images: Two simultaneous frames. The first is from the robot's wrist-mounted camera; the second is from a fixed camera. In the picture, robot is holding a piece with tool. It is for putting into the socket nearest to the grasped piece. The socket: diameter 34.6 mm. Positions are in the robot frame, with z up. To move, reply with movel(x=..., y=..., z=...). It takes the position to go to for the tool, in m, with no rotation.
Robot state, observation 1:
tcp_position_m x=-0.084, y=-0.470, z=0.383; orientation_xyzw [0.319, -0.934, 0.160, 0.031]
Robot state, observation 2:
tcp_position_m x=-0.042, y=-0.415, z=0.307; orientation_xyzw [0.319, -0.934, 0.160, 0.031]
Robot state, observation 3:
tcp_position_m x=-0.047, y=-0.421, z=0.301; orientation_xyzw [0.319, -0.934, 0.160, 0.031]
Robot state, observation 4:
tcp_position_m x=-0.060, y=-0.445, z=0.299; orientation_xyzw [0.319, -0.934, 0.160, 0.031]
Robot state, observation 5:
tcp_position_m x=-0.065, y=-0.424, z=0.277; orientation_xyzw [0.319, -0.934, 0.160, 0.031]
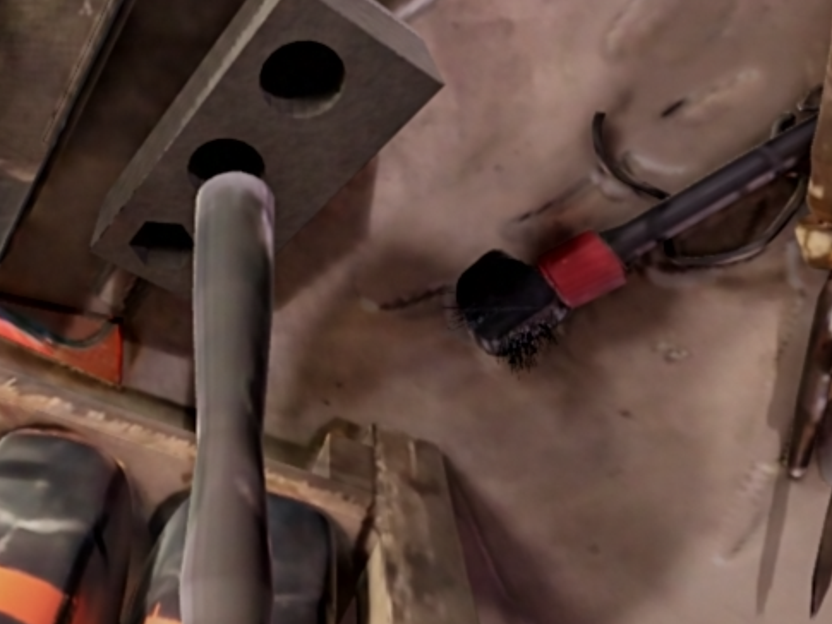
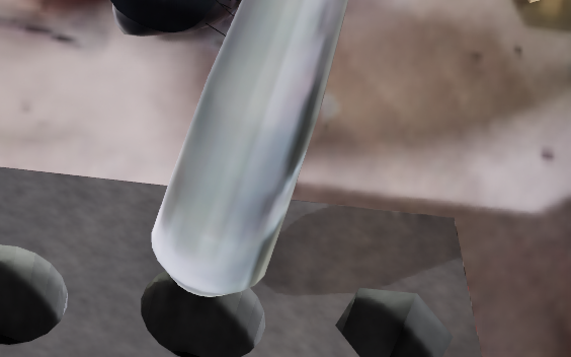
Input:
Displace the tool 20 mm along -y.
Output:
movel(x=-0.065, y=-0.444, z=0.277)
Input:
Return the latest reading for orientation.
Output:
[0.319, -0.934, 0.160, 0.031]
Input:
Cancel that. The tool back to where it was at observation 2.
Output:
movel(x=-0.042, y=-0.415, z=0.307)
